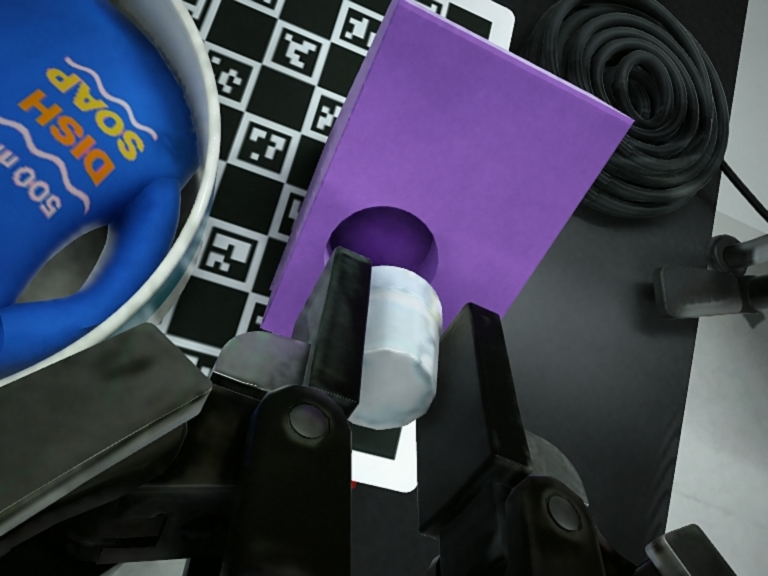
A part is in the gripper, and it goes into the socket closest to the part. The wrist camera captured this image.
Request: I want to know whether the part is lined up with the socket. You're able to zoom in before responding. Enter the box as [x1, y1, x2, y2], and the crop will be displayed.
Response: [290, 180, 570, 460]
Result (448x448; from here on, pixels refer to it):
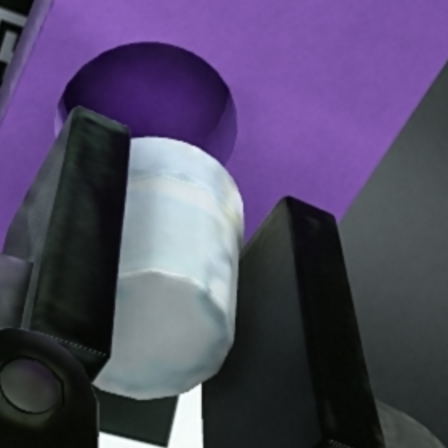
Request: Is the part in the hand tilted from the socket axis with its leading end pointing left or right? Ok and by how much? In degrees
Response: Right, 1 deg
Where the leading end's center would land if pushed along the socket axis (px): [148, 149]
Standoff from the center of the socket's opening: 19 mm
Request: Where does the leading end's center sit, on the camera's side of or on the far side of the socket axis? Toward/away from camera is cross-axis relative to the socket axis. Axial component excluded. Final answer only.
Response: Far side
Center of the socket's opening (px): [146, 128]
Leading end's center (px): [149, 217]
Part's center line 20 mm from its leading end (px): [148, 316]
